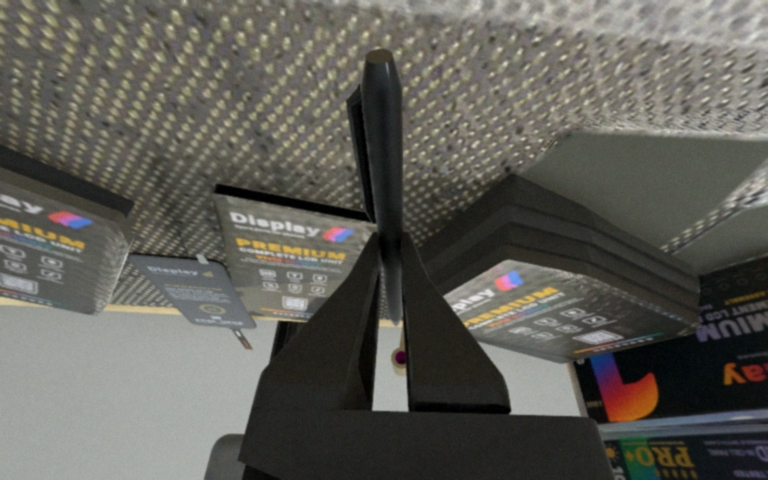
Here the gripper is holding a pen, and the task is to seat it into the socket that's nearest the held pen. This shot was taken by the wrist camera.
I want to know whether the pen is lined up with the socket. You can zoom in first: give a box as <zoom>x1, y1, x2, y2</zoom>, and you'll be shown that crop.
<zoom>340, 300, 440, 400</zoom>
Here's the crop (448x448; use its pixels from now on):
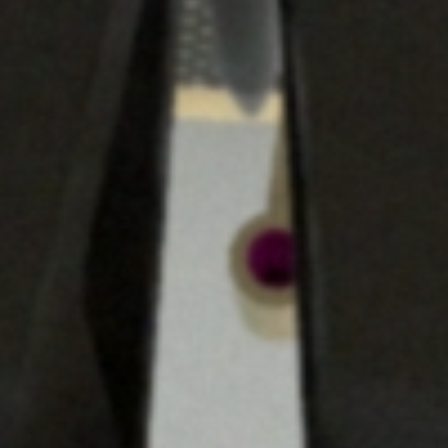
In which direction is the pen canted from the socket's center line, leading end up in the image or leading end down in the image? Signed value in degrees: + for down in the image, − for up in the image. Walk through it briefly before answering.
Leading end at [251, 114]
30 mm back along its center line: [246, 37]
If it were straight, that would be at [243, 33]
The difference has a component of 4.1 px down in the image
At about 7.31 px/mm, that's 4.1 / 7.31 = 0.6 mm
Its tail end leans asin(0.6 / 30) = 1° that way, so its leading end points up in the image
Answer: -1
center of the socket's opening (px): [276, 258]
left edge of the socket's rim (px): [250, 259]
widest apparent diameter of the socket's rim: 53 px
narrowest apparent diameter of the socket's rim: 51 px
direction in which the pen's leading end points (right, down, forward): [0.05, 0.54, 0.84]
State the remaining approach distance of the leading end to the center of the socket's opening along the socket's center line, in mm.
Unclear from nearly end-on: probably 76 to 108 mm. A look from the side would settle it.
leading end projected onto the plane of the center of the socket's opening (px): [266, 271]
